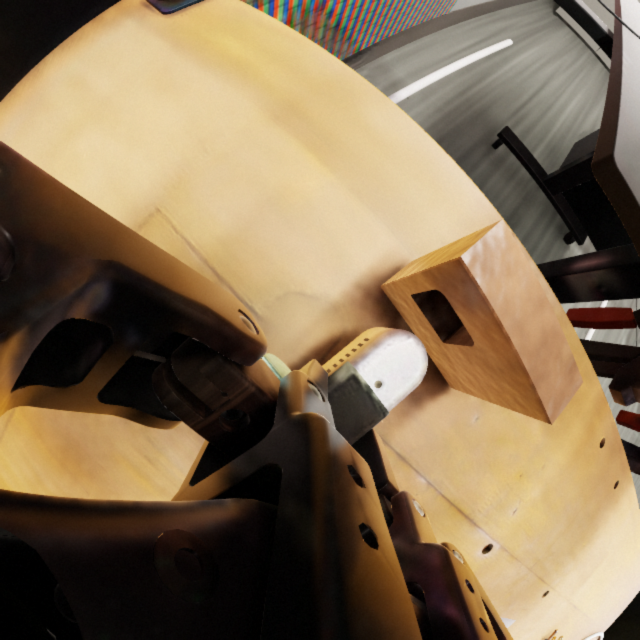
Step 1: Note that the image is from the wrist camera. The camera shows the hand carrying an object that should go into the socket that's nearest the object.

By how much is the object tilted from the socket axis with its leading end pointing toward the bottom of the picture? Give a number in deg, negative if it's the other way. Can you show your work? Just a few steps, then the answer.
Leading end at (410,339)
30 mm back along its center line: (349,392)
If it were straight, that would be at (348,391)
The difference has a component of 1.7 px toward the bottom of the picture
At about 2.74 px/mm, that's 1.7 / 2.74 = 0.6 mm
Its rear end leans asin(0.6 / 30) = 1° that way, so its leading end points toward the top of the picture
=> -1
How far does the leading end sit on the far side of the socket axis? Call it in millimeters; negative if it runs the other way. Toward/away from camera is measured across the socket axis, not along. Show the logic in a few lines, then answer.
Leading end at (410,339), socket at (441,319)
Gap along the axis ≈ 14.4 mm
Pushed straight in, it lands at (437,316)
Its miss has a component of 1.6 px to the far side
Scale that way ≈ 0.99 px/mm
Offset = 1.6 / 0.99 = 1.6 mm
=> +1.6
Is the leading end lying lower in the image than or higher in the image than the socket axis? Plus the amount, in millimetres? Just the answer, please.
Higher, 2.0 mm
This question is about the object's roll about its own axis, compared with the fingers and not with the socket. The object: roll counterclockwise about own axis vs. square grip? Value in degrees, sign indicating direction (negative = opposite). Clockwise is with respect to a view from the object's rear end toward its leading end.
-3
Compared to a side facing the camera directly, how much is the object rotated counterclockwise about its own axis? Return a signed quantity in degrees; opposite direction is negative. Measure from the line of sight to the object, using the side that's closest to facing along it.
-19
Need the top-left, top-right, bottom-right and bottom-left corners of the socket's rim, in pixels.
(409,294), (439,288), (477,347), (443,343)
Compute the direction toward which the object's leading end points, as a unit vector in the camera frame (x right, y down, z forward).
[0.77, -0.63, 0.10]
